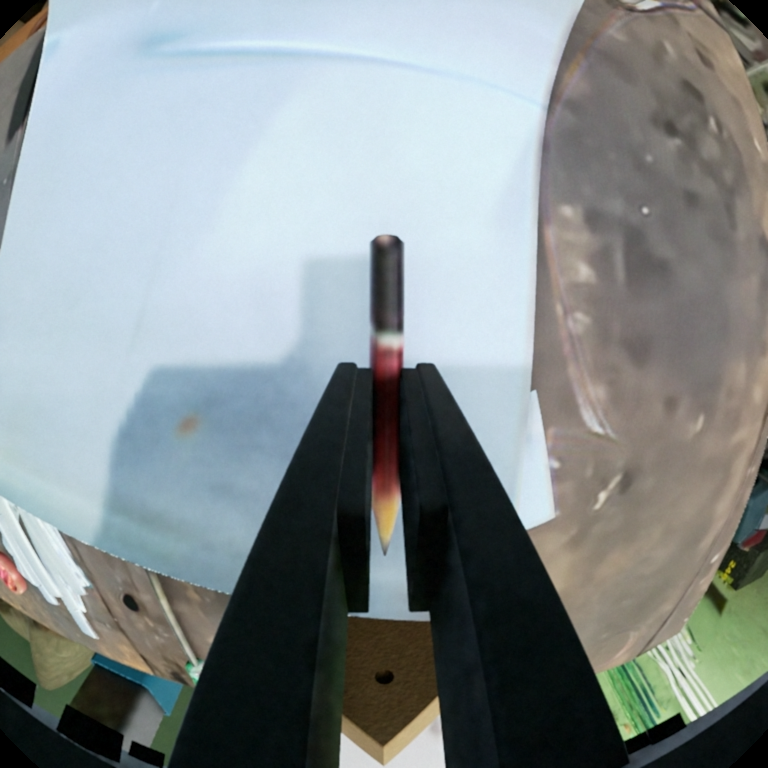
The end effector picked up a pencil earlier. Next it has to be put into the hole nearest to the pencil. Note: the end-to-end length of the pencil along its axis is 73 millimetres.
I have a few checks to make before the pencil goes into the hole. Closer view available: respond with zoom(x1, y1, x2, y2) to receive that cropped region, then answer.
zoom(220, 320, 610, 710)
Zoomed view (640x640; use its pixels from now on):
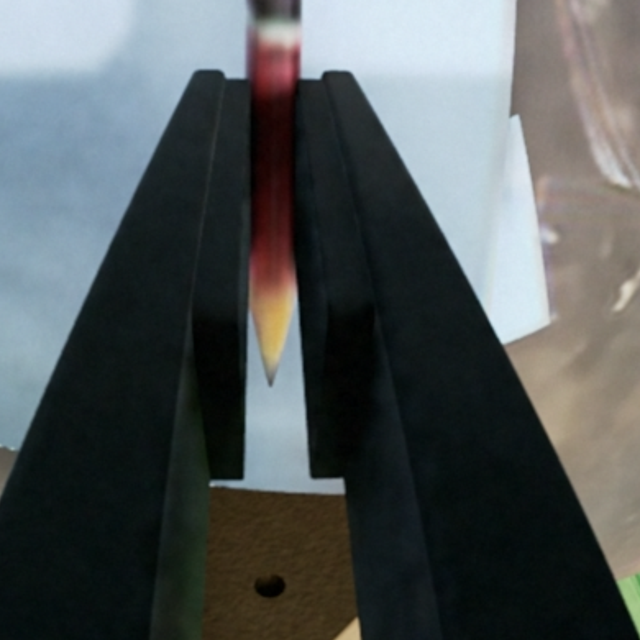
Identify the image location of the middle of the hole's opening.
(269, 585)
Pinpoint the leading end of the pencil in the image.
(270, 386)
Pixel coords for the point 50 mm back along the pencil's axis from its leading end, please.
(273, 40)
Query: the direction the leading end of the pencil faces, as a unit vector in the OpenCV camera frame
[-0.01, 0.99, 0.13]
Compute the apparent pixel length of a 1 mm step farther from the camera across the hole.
3.6
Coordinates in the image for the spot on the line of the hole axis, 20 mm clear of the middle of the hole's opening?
(269, 538)
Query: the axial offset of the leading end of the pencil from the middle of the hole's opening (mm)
63.4 mm
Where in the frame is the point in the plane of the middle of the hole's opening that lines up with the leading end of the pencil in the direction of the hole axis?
(271, 591)
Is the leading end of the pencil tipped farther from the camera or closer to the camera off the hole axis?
Closer
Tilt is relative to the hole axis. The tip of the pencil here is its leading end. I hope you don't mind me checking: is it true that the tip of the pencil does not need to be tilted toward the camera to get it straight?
Yes
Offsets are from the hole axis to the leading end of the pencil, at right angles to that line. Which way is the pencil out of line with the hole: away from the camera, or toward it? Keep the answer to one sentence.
It is out of line toward the camera.
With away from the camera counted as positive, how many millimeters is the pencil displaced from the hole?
-1.6 mm
